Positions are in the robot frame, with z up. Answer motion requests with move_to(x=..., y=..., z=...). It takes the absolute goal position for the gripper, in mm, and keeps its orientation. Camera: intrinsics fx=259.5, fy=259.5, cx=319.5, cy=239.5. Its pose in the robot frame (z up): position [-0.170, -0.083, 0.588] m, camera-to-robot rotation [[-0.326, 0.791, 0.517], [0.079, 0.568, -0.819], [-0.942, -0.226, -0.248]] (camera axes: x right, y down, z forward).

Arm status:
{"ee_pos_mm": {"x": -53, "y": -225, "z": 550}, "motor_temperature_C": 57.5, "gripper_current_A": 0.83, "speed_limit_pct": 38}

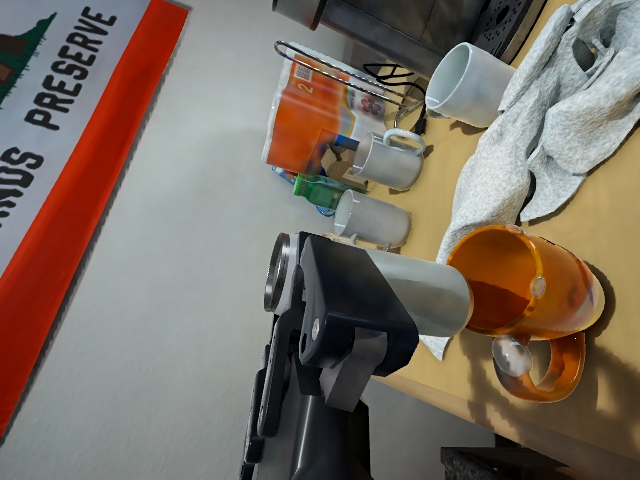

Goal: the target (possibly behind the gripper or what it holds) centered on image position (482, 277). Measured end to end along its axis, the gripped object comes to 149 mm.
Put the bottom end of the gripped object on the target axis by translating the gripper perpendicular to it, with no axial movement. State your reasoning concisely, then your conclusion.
Now at {"x": -53, "y": -225, "z": 550}
Move by {"x": -29, "y": -2, "z": 0}
x: -53 - 29 = -82
y: -225 - 2 = -227
z: 550 + 0 = 550
=> move_to(x=-82, y=-227, z=550)

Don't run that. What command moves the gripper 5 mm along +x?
move_to(x=-48, y=-225, z=550)
